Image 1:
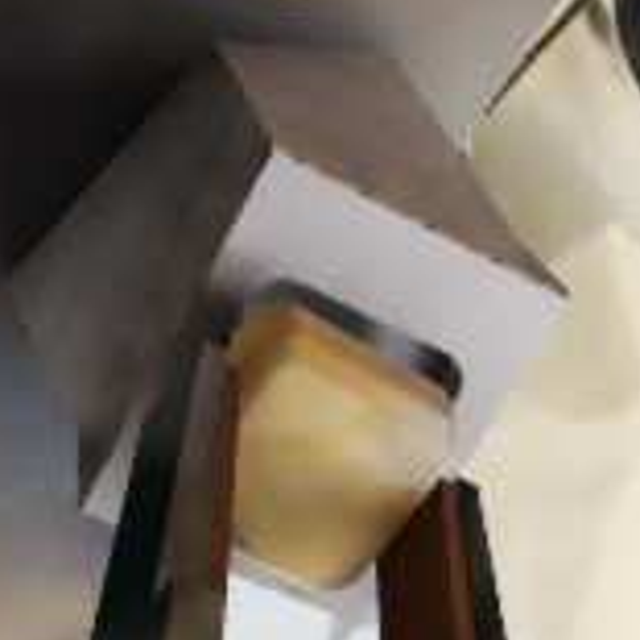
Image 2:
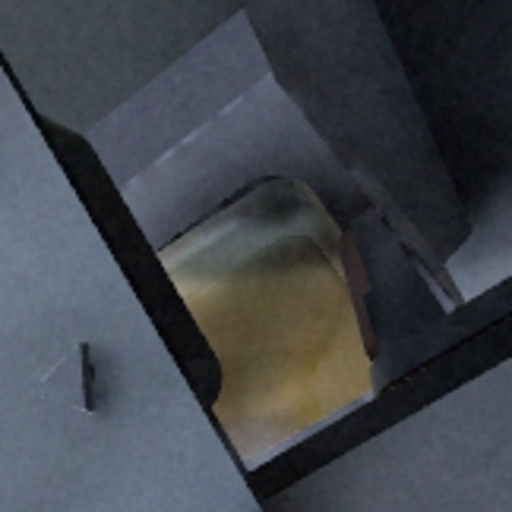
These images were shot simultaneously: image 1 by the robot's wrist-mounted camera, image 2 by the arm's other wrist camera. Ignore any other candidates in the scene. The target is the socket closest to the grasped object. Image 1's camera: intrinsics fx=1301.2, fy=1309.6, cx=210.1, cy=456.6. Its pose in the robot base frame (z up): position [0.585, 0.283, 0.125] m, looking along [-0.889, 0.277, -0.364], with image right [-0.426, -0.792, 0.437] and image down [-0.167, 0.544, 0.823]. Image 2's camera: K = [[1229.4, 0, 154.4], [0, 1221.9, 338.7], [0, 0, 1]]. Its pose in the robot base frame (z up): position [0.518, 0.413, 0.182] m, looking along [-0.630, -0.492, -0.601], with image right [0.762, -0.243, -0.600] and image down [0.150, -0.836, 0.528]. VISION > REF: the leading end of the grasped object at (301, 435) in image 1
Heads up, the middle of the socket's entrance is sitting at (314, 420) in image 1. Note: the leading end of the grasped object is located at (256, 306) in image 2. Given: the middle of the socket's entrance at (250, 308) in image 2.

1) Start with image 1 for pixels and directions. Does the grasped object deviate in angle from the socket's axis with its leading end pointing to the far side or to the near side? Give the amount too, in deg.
2° to the near side
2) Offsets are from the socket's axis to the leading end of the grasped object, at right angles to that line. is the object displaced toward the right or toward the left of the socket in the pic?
toward the left
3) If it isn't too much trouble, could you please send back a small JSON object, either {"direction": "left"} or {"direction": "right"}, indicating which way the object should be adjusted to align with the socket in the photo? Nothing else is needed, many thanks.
{"direction": "right"}
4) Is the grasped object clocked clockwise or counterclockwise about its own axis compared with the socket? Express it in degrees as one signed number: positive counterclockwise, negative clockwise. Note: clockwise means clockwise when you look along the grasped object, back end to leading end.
-4
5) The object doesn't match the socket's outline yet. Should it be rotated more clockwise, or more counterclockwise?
It should be rotated more counterclockwise.
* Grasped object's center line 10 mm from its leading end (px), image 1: (309, 470)
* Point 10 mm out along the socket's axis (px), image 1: (325, 451)
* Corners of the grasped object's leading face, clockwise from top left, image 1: (266, 286), (463, 396), (332, 566), (142, 473)
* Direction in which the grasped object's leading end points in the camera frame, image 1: [-0.06, -0.50, 0.87]
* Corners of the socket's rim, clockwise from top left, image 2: (88, 299), (276, 160), (405, 316), (227, 436)
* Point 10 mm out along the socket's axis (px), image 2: (260, 343)
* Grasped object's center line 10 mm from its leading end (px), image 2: (266, 339)
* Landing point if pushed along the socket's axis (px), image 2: (253, 294)
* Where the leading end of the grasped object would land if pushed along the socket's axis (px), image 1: (298, 424)
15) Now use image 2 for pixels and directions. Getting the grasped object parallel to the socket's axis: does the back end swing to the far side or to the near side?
Far side
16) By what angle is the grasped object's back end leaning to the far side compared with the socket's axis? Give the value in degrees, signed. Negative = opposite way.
-3
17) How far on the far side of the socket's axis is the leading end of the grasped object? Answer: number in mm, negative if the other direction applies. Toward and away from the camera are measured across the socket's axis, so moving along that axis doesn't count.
-2
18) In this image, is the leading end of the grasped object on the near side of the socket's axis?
Yes
